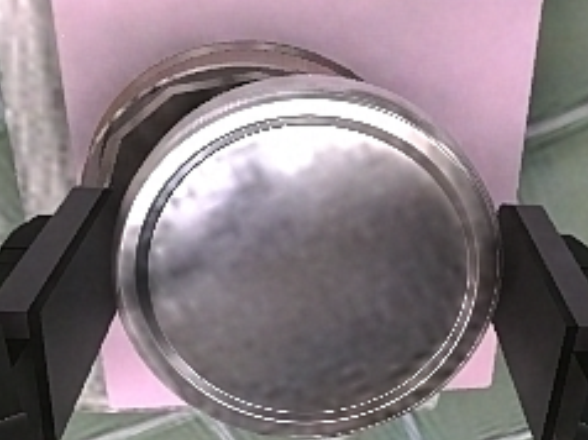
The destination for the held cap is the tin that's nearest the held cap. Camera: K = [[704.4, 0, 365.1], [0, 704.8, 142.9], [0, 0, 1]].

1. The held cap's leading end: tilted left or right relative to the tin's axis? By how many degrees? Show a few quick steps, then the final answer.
Leading end at [310, 255]
10 mm back along its center line: [310, 282]
If it were straight, that would be at [309, 290]
The difference has a component of 0.7 px left
At about 5.96 px/mm, that's 0.7 / 5.96 = 0.1 mm
Its tail end leans asin(0.1 / 10) = 1° that way, so its leading end points right
Answer: right, 1°
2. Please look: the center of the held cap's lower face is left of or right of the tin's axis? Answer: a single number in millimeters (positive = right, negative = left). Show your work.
Leading end at [310, 255], tin at [252, 222]
Gap along the axis ≈ 8.5 mm
Pushed straight on, it lands at [311, 229]
Its miss has a component of 59.3 px right
Scale that way ≈ 5.27 px/mm
Offset = 59.3 / 5.27 = 11.3 mm
Answer: 11.3
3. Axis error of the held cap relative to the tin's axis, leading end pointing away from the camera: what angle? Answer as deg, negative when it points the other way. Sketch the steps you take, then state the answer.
Leading end at [310, 255]
10 mm back along its center line: [310, 282]
If it were straight, that would be at [309, 290]
The difference has a component of 7.3 px toward the camera
At about 4.85 px/mm, that's 7.3 / 4.85 = 1.5 mm
Its tail end leans asin(1.5 / 10) = 9° that way, so its leading end points away from the camera
Answer: 9
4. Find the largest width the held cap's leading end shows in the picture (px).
371 px
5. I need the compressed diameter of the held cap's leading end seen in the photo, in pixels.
335 px
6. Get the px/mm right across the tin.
5.3
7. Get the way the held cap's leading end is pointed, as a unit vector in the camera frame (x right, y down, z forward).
[-0.06, -0.30, 0.95]
